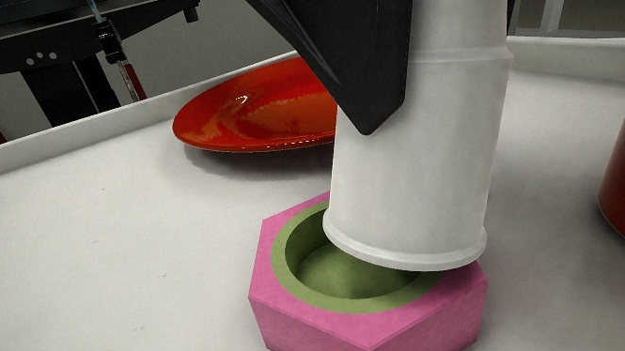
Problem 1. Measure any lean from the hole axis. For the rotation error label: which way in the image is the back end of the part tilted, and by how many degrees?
Right, 7.5°
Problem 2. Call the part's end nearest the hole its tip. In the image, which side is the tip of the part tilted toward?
Left
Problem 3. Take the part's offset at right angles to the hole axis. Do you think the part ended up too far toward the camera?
Yes
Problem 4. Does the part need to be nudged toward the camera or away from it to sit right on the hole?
Away from it
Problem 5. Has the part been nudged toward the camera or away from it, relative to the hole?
Toward it
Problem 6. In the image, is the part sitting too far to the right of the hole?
Yes
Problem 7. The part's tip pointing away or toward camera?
toward
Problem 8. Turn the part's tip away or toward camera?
away
